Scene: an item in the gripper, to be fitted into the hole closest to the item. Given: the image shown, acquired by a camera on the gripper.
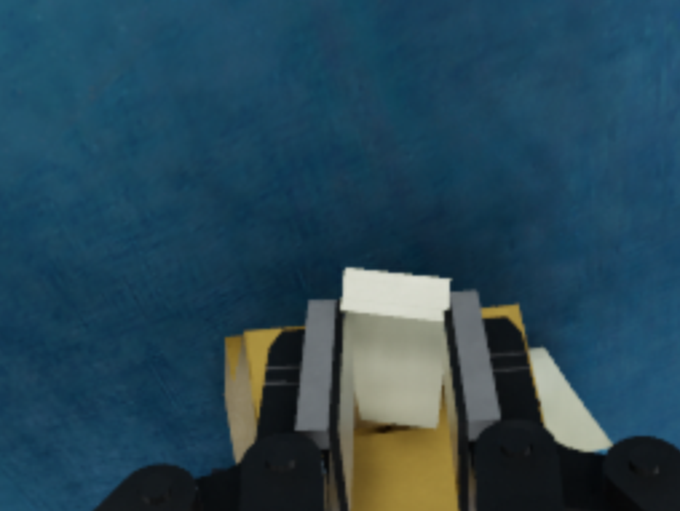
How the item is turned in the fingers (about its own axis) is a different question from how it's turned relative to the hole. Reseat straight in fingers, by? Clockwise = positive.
-10°
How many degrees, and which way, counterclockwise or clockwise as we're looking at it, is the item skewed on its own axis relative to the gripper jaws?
10 degrees clockwise
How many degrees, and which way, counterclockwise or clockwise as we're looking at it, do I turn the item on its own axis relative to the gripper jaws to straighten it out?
10 degrees counterclockwise
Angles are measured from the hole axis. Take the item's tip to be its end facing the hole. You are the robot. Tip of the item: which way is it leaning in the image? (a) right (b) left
a
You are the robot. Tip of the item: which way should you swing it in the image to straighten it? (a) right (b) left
b
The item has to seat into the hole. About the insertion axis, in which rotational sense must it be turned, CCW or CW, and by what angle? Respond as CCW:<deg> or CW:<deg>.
CCW:17
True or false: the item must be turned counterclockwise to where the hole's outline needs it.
True
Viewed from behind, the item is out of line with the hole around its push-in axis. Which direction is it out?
Clockwise
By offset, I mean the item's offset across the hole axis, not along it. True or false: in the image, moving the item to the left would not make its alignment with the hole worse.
True
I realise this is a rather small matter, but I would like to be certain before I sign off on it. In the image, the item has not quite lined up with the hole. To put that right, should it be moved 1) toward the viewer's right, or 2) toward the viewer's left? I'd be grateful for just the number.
2
